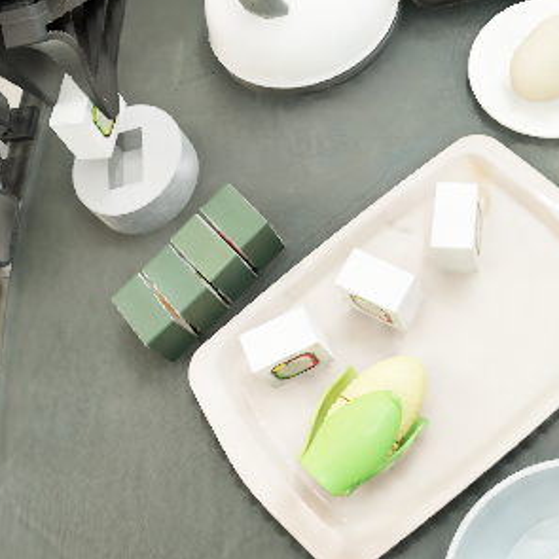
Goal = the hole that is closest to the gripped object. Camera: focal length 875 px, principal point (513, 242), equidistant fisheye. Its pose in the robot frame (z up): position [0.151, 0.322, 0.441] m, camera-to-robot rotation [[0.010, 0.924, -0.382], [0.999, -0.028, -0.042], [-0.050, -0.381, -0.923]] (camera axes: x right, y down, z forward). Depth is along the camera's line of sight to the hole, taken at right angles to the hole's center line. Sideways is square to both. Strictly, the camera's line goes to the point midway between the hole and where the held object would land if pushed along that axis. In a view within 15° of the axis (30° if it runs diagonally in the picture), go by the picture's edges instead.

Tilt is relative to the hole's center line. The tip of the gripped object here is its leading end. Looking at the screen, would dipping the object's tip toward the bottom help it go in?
No
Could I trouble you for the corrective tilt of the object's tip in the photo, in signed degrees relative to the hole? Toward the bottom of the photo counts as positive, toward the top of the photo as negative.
-3°
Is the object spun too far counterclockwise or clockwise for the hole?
Clockwise
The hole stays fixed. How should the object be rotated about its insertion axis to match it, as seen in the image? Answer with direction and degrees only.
counterclockwise 14 degrees
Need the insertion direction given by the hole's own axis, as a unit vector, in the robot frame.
[0.00, 0.00, -1.00]
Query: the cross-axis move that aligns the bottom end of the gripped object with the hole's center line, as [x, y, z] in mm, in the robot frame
[0.6, 0.0, 0.0]
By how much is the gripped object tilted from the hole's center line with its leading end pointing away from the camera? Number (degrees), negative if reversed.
-3
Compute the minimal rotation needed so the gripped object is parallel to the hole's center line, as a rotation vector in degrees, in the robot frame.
[0, 4, 0]
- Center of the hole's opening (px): (125, 158)
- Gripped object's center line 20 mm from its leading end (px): (87, 111)
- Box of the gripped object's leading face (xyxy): [79, 103, 126, 160]
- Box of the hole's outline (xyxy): [108, 126, 143, 190]
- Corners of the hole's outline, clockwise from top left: (108, 136), (142, 126), (143, 181), (108, 190)
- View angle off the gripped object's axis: 44 degrees
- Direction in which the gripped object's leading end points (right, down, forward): [0.05, 0.44, 0.90]
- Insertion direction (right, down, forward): [0.05, 0.38, 0.92]
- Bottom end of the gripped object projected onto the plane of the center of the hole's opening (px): (125, 157)
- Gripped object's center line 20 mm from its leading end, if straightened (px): (86, 113)
